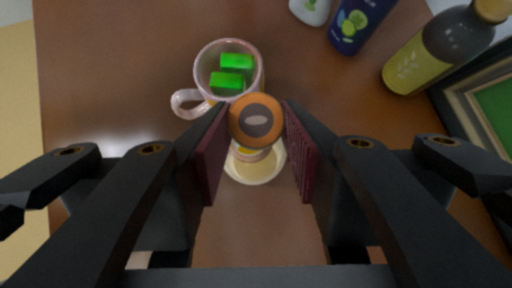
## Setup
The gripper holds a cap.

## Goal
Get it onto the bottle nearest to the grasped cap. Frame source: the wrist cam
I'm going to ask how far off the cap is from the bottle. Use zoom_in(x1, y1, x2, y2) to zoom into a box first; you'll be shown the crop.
zoom_in(200, 70, 300, 170)
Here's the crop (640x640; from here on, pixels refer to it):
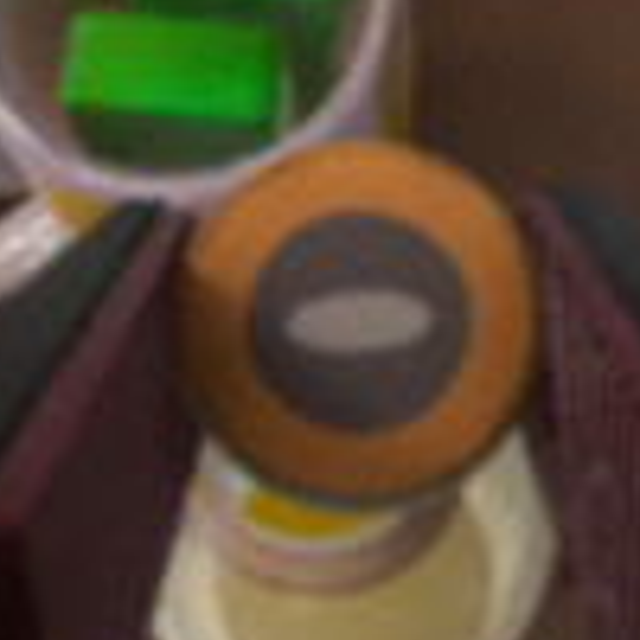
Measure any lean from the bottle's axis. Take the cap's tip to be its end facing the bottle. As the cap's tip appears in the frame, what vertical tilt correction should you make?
Tip tilted down
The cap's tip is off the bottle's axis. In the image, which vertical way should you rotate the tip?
Down
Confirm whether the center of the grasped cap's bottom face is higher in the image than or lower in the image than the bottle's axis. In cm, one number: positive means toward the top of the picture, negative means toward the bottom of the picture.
0.3
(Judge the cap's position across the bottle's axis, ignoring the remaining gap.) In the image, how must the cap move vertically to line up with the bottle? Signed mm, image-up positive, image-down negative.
-3 mm
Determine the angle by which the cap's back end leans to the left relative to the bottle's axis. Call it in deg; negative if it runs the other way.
-1
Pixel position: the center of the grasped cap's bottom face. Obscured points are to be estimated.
[360, 348]
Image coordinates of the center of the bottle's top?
[319, 439]
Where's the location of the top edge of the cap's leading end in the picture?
[360, 180]
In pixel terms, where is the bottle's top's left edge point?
[173, 440]
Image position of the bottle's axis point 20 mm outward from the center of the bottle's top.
[308, 395]
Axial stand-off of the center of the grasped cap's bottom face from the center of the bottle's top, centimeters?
Hard to tell when looking along the axis: roughly 1.9 to 3.4 cm. A side view would settle it.
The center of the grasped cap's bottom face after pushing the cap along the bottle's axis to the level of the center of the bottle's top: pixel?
[365, 411]
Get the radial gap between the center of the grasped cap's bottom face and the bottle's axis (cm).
0.6 cm
